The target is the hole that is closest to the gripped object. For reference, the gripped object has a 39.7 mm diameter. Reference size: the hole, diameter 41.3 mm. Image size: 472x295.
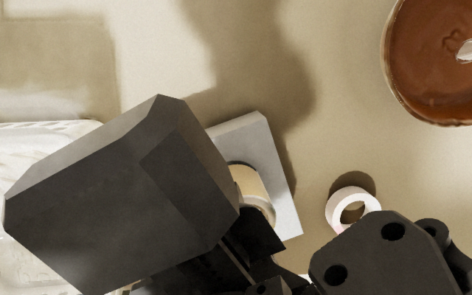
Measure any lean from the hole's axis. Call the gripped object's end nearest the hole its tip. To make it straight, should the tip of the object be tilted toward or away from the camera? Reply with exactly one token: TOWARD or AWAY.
AWAY

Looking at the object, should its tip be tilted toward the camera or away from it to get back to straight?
away

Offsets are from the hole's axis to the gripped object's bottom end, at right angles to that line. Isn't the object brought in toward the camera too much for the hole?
Yes
